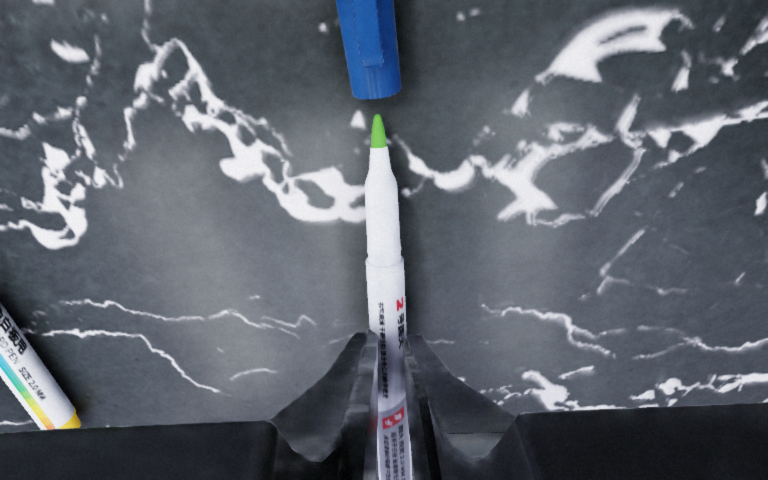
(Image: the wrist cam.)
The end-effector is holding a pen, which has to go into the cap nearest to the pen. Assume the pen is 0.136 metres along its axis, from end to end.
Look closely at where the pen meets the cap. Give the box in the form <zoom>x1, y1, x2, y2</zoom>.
<zoom>260, 30, 480, 250</zoom>
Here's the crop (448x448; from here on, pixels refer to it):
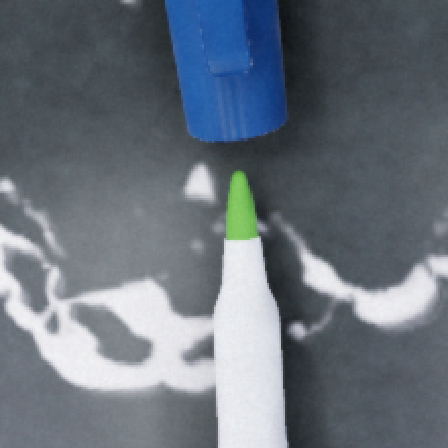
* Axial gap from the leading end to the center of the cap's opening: 6.2 mm
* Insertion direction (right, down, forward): [-0.13, -0.83, -0.54]
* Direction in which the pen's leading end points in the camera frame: [-0.05, -0.92, -0.38]
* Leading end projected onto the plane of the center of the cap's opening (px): (231,116)

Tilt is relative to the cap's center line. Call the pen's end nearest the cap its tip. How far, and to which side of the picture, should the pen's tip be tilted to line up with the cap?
5° to the left

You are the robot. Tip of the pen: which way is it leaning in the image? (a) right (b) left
a
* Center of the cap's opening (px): (238,125)
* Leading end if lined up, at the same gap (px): (245,180)

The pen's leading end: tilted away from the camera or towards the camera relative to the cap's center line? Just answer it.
Away
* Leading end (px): (238,170)

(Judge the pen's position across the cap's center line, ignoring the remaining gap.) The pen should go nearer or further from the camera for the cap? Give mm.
Nearer, 3.5 mm.

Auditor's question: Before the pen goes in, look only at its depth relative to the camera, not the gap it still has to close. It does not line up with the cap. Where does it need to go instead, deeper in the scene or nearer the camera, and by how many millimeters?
Nearer the camera, 3.5 mm
